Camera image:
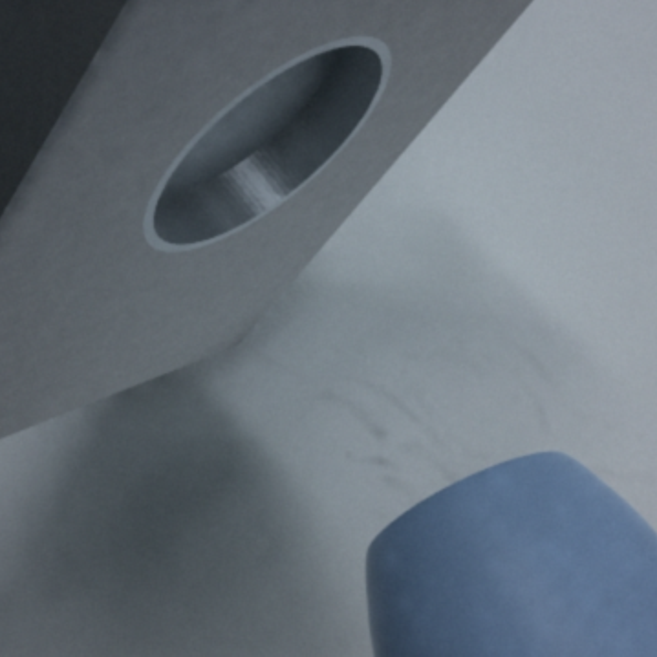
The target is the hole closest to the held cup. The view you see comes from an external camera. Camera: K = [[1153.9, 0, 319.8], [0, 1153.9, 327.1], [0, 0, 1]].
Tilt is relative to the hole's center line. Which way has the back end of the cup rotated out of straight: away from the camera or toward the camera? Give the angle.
Toward the camera, 14°
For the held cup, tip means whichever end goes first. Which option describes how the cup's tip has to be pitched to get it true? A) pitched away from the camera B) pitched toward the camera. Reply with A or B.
B
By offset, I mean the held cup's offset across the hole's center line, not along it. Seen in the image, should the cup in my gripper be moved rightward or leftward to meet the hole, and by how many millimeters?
Rightward, 15 mm
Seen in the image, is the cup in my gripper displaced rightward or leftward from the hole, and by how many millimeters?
Leftward, 15 mm
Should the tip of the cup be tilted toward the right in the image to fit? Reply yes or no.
no
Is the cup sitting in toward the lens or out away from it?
out
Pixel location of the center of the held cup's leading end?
(468, 509)
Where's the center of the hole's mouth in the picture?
(270, 150)
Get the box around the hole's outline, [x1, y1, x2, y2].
[154, 45, 381, 244]
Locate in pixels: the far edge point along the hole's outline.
(296, 188)
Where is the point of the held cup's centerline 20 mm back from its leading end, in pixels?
(514, 598)
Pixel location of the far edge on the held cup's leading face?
(484, 531)
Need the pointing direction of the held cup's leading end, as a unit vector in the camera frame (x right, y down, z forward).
[-0.39, -0.81, 0.43]
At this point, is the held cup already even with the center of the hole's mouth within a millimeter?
no
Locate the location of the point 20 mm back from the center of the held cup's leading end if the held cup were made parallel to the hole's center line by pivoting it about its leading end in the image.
(531, 588)
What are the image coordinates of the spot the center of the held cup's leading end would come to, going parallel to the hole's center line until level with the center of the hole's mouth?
(220, 196)
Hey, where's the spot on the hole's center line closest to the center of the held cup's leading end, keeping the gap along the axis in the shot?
(525, 463)
